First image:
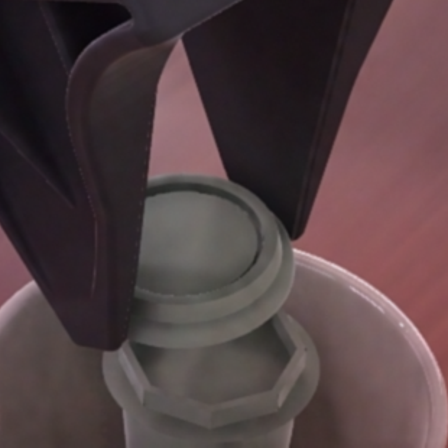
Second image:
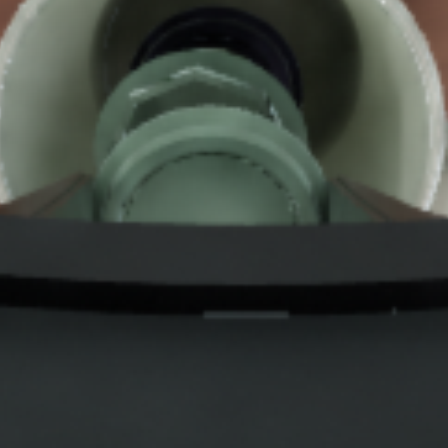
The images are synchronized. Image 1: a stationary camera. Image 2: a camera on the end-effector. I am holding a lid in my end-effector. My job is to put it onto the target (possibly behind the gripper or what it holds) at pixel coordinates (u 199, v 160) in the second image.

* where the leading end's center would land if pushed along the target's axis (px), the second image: (214, 188)
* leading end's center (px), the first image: (183, 269)
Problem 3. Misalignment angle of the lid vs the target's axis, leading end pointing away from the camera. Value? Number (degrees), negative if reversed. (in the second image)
0
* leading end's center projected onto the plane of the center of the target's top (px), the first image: (180, 336)
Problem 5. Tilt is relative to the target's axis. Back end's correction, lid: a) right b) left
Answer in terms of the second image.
b
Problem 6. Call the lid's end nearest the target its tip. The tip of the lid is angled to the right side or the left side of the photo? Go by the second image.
It is angled to the left side.
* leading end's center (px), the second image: (210, 218)
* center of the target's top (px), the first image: (211, 345)
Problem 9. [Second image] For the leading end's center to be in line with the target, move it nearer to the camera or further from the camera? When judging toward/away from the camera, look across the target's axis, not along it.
nearer
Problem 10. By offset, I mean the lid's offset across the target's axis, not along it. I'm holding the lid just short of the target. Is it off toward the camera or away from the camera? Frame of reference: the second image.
It's off away from the camera.
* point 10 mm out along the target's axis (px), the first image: (213, 300)
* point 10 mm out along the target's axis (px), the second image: (195, 178)
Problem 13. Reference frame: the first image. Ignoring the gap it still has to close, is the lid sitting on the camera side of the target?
No
